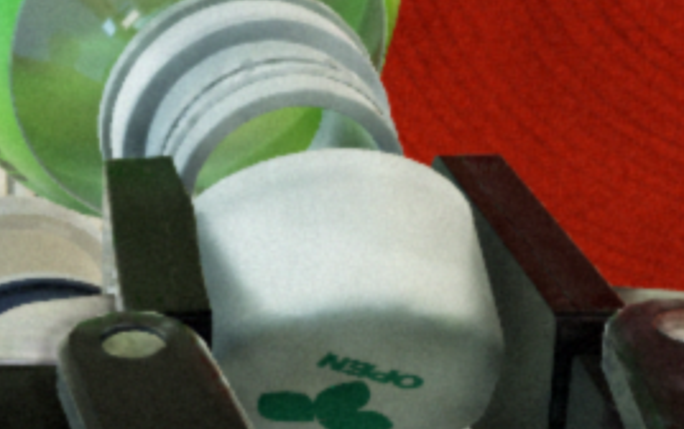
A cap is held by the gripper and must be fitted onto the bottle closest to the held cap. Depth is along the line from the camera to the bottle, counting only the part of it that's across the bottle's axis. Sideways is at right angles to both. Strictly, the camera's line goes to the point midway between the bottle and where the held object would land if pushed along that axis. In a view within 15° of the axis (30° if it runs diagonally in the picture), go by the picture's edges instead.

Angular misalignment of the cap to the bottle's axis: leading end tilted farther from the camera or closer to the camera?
closer
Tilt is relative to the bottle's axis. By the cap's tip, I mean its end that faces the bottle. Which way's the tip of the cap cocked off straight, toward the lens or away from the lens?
Toward
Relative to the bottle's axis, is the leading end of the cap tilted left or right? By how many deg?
right, 16.9 deg
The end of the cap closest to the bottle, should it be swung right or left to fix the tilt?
It should be swung left.
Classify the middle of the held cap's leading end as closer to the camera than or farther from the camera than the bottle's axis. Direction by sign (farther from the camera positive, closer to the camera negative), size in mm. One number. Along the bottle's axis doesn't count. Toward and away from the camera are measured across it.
-2
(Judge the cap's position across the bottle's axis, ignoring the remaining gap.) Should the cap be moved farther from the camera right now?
Yes
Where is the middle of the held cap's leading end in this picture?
(316, 240)
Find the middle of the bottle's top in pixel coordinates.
(290, 199)
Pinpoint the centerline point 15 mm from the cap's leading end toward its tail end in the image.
(341, 374)
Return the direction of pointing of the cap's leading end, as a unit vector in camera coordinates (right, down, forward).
[-0.02, -0.72, 0.69]
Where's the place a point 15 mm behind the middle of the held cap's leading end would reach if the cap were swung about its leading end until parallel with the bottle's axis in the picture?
(367, 325)
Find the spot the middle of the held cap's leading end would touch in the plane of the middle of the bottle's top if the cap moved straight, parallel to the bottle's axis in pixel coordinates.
(282, 183)
